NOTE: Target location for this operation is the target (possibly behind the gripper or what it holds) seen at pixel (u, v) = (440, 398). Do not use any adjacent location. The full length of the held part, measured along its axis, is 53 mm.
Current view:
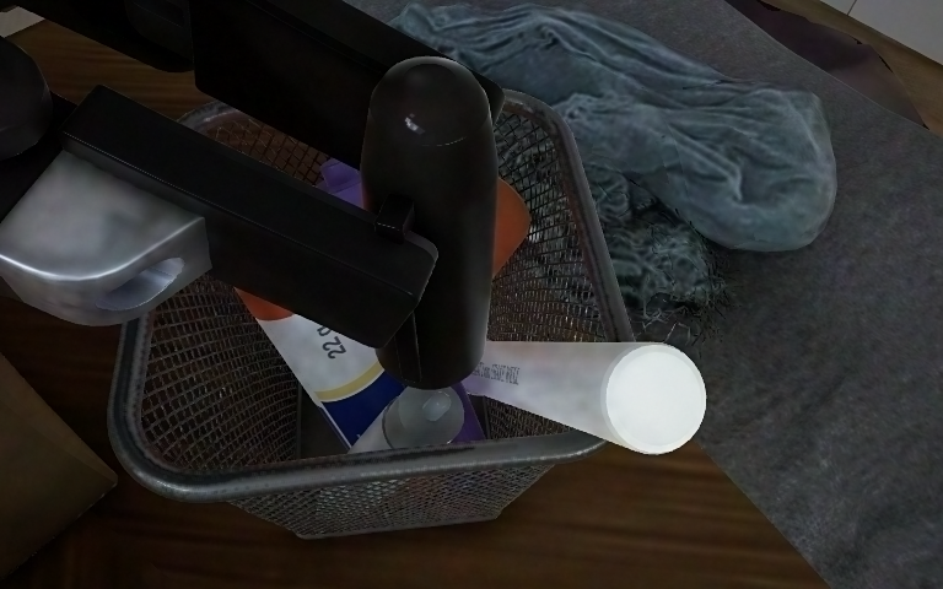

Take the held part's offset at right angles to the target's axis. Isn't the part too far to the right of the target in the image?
No
